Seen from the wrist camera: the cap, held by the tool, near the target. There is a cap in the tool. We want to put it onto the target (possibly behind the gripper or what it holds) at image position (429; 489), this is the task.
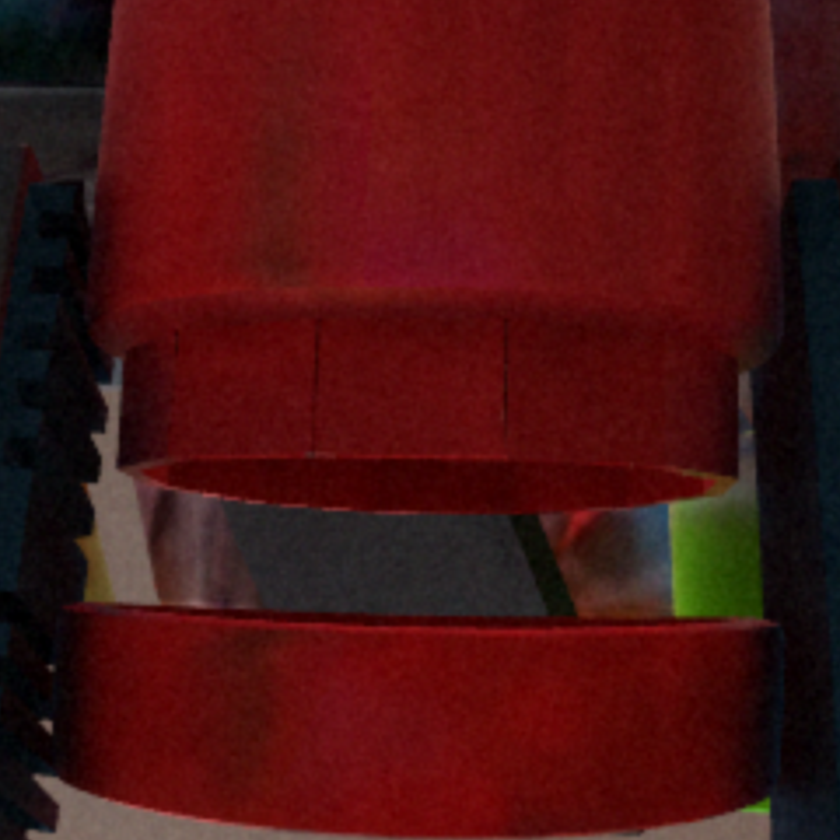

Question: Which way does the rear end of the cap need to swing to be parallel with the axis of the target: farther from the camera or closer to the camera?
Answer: Closer

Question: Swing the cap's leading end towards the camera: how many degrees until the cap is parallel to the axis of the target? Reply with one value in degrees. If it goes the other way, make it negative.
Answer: -2

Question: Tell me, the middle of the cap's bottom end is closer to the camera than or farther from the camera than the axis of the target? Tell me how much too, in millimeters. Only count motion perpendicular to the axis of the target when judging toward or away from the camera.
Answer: Can't tell exactly from this view: somewhere between 6 mm closer and 5 mm farther. I'd look again from closer, or from another side.

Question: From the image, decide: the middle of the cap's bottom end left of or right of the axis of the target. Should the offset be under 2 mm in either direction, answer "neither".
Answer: neither

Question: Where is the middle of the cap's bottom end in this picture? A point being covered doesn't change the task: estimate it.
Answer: (420, 620)

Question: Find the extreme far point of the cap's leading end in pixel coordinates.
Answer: (420, 614)

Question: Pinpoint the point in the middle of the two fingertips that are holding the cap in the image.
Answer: (432, 248)

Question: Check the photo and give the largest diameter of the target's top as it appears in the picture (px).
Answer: 616

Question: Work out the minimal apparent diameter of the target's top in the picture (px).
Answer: 59

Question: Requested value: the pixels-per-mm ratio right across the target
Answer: 15.0

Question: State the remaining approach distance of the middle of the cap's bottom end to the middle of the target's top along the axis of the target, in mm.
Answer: 9 mm

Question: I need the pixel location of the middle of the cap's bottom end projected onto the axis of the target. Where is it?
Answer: (424, 620)

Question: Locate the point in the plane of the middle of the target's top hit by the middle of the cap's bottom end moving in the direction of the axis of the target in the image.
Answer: (424, 489)

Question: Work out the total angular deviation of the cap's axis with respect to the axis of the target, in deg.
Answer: 2
